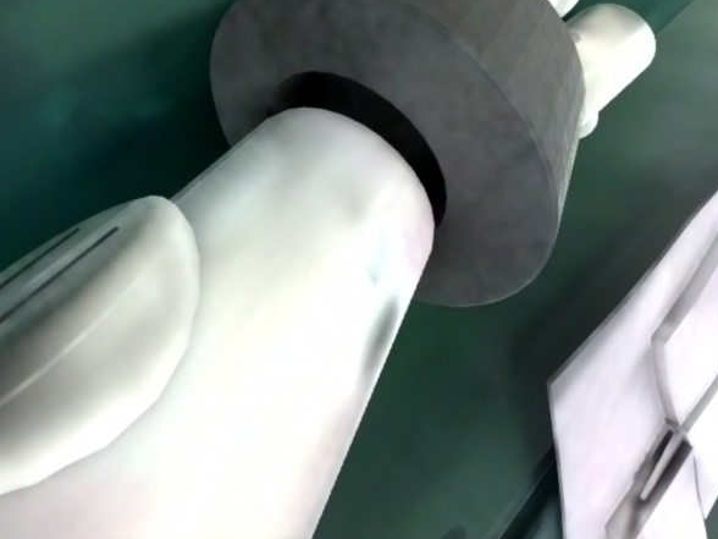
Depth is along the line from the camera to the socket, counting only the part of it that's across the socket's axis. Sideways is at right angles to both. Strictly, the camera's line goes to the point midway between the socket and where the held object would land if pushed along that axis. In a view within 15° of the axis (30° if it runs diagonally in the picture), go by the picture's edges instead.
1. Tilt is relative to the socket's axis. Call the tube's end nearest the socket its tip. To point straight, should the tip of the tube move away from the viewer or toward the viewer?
toward

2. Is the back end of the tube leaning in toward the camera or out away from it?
toward

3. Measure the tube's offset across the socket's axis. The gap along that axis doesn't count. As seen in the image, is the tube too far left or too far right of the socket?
Too far right

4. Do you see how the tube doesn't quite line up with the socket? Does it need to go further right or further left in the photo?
It needs to go further left.

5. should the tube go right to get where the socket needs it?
no

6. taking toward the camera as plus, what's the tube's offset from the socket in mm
-5.1 mm

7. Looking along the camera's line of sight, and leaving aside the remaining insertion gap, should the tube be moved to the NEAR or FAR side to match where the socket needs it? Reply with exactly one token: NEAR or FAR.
NEAR

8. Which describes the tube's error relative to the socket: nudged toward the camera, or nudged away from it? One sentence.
It's nudged away from the camera.

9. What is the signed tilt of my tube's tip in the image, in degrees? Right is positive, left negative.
-2°

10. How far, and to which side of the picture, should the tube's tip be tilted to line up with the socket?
2° to the right

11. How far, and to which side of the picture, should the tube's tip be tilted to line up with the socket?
2° to the right
